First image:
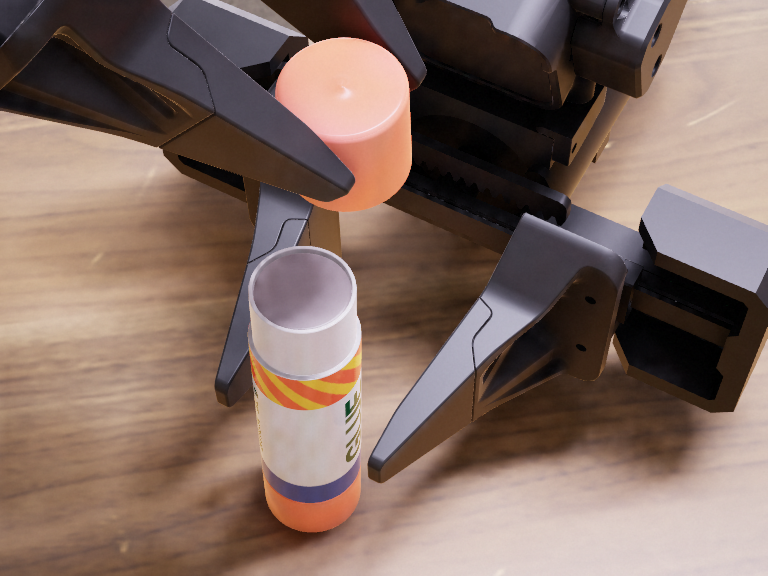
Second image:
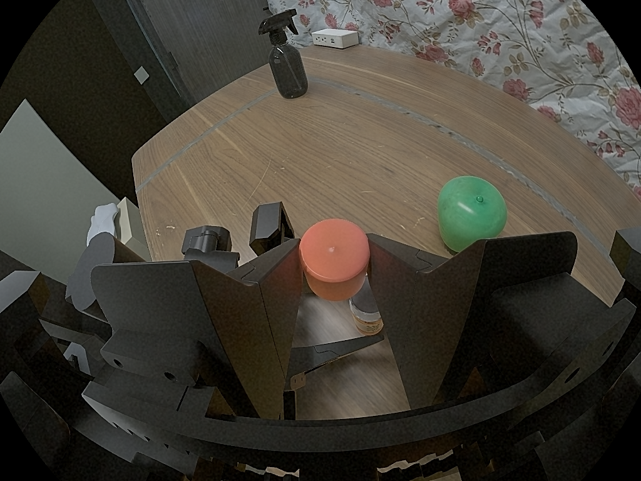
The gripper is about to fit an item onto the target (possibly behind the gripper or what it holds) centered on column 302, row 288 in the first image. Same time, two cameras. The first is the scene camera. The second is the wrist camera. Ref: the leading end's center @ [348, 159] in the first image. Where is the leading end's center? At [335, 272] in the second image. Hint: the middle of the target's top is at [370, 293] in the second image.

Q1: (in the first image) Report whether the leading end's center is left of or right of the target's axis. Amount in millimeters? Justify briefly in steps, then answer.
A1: Leading end at [348, 159], target at [302, 288]
Gap along the axis ≈ 30.3 mm
Pushed straight on, it lands at [348, 245]
Its miss has a component of 47.9 px right
Scale that way ≈ 4.37 px/mm
Offset = 47.9 / 4.37 = 11.0 mm
Answer: Right, 11.0 mm

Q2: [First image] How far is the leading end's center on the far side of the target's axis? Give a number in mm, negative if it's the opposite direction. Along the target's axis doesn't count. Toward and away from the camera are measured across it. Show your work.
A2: The first image: leading end at [348, 159], target at [302, 288]
The second image: leading end at [335, 272], target at [370, 293]
Let g be the gap along the axis, d the offset away from the first image's camera, and s the offset to the right in the first image
s ≈ 11.0 mm
In the first image it looks 27.2 mm out along the axis: 0.59 g + 0.81 d - 0.02 s = 27.2
In the second image it looks 9.3 mm out along the axis: 0.28 g - 0.61 d + 0.74 s = 9.3
Solving: g = 30.1 mm, d = 11.9 mm
Answer: +11.9

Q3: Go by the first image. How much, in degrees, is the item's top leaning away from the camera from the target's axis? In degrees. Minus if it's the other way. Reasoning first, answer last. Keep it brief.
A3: If it were straight, the item would be seen about 41° from end-on
It's seen about 36° from end-on
Its top leans 41 - 36 = 5° toward the camera, so its leading end points away from the camera
Answer: -5
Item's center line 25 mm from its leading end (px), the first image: [341, 86]
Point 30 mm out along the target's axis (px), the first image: [297, 204]
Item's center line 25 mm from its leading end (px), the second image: [334, 247]
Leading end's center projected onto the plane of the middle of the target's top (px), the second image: [342, 291]

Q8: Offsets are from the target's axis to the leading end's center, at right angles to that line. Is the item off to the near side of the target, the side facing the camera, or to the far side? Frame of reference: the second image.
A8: far

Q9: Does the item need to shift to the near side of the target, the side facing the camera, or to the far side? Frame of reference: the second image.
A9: near
